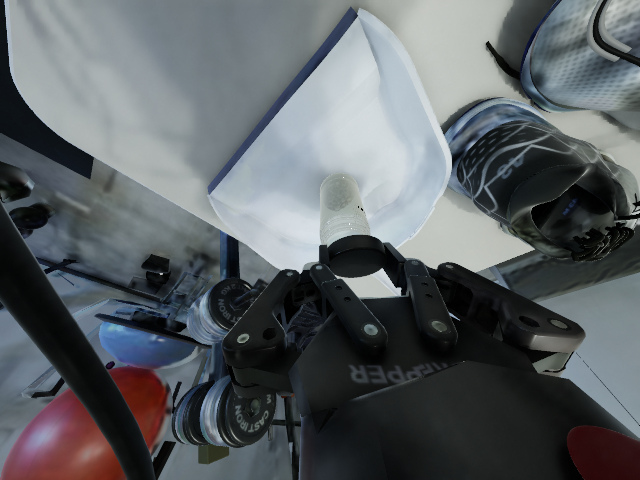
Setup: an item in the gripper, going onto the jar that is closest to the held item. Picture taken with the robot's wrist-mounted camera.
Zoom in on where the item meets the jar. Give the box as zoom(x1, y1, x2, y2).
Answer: zoom(290, 190, 390, 290)
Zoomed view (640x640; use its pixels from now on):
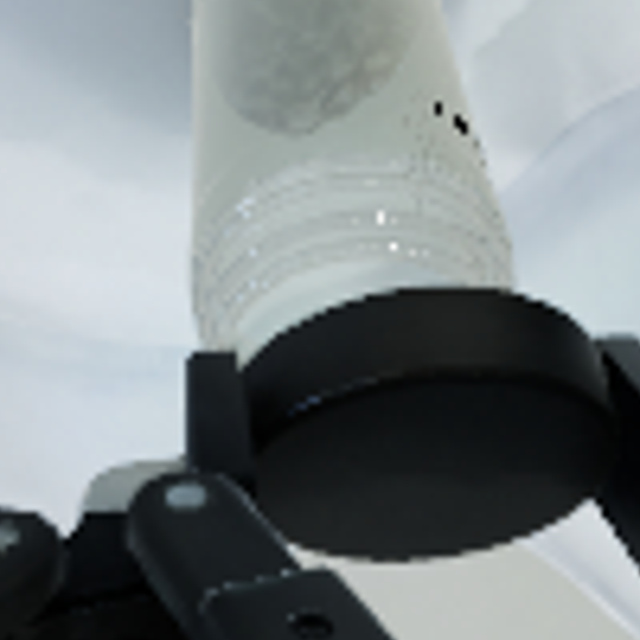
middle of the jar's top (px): (360, 364)
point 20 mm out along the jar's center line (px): (375, 475)
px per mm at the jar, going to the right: 7.3
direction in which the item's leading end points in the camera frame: [-0.03, -0.80, 0.60]
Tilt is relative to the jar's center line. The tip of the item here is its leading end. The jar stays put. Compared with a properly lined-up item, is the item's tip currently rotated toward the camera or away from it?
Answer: The tip is rotated 10° toward the camera.
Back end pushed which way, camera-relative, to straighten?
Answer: Toward the camera.
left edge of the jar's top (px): (208, 386)
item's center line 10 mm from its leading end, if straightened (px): (421, 453)
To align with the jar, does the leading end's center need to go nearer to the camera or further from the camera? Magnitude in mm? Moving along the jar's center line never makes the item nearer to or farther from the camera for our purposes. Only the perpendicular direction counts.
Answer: nearer, 2.2 mm
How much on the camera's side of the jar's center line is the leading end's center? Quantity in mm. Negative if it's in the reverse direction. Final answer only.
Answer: -2.2
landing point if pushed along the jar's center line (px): (407, 368)
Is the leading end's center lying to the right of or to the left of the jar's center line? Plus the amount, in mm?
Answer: right, 6.2 mm
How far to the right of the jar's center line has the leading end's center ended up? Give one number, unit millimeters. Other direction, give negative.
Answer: 6.2
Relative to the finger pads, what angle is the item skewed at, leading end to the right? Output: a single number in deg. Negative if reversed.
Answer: 0
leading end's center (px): (412, 397)
